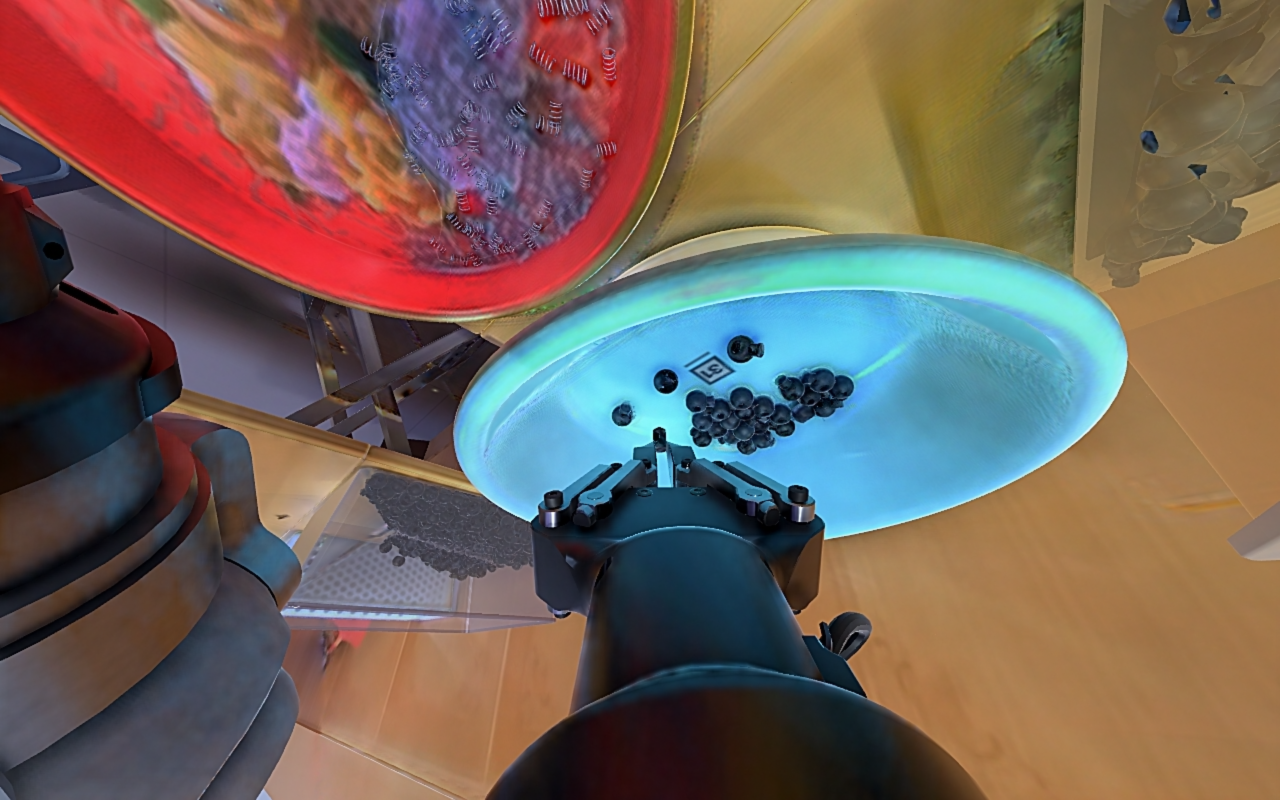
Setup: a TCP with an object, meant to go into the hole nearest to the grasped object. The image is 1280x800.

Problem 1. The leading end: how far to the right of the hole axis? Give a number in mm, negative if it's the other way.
-6
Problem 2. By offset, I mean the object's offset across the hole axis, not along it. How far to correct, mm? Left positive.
-6 mm
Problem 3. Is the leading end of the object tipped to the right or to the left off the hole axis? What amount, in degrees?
0 degrees
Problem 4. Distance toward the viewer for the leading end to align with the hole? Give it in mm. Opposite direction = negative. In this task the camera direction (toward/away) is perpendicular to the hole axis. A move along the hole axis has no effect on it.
-9
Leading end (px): (659, 427)
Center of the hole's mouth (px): (666, 389)
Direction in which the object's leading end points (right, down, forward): [-0.02, -0.85, 0.52]
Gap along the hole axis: 36 mm
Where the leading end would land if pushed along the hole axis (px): (657, 382)
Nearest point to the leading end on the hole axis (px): (668, 434)
